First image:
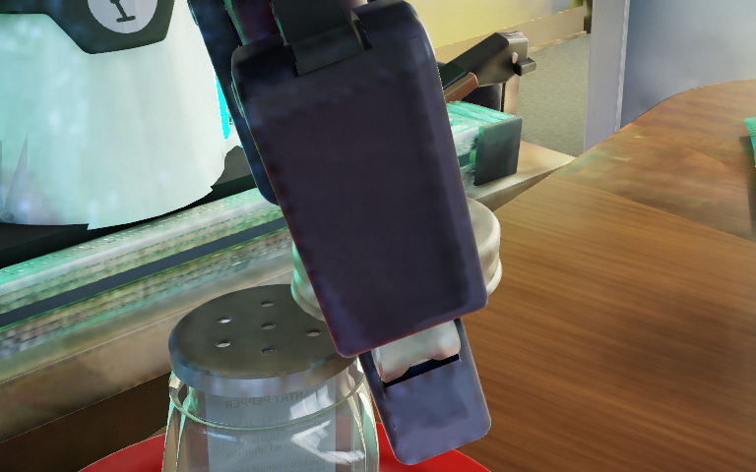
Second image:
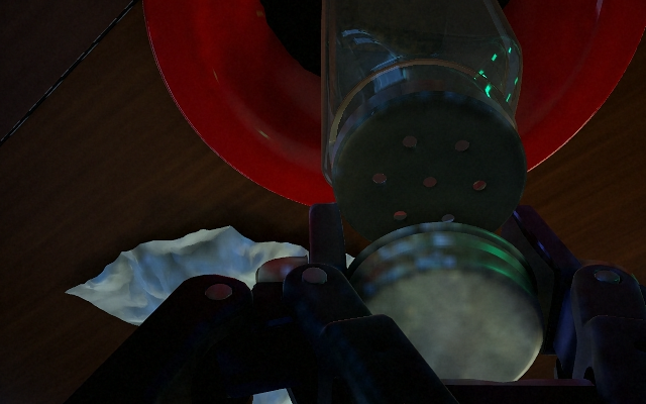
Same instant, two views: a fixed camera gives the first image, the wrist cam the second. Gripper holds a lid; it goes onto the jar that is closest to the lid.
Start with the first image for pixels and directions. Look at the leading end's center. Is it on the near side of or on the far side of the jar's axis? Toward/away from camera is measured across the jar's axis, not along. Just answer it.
Far side

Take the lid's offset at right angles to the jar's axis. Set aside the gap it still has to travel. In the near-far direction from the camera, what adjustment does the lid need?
Move it nearer the camera.

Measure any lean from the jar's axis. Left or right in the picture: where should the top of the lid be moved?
Right

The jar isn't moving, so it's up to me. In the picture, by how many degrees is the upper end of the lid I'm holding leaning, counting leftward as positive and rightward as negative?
2°

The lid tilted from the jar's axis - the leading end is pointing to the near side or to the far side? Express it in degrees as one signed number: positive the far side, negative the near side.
1

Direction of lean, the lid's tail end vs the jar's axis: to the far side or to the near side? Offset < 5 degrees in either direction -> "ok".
ok
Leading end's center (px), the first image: (397, 277)
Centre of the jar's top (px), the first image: (268, 325)
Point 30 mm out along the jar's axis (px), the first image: (259, 195)
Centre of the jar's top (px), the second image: (429, 184)
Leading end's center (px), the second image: (437, 301)
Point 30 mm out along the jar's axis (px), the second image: (457, 288)
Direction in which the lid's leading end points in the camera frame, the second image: [-0.01, -0.59, 0.81]
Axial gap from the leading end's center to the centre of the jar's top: 6 mm
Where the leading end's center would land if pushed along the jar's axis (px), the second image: (433, 283)
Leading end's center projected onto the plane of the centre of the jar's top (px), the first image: (397, 300)
